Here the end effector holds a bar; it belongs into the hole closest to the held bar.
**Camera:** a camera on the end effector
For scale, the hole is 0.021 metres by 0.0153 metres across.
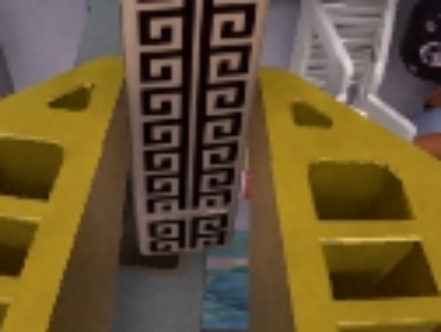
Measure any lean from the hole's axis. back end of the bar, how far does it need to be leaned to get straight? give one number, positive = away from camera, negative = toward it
-5°

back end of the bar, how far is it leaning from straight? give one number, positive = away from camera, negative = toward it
+5°

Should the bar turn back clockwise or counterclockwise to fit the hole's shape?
clockwise

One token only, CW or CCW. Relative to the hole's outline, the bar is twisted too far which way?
CCW

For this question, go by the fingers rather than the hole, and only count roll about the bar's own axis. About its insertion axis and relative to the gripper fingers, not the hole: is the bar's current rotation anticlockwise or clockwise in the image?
anticlockwise

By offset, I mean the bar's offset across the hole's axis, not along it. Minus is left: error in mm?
10.5 mm

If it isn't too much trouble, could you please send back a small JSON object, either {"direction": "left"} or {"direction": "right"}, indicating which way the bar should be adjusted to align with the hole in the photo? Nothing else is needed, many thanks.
{"direction": "left"}
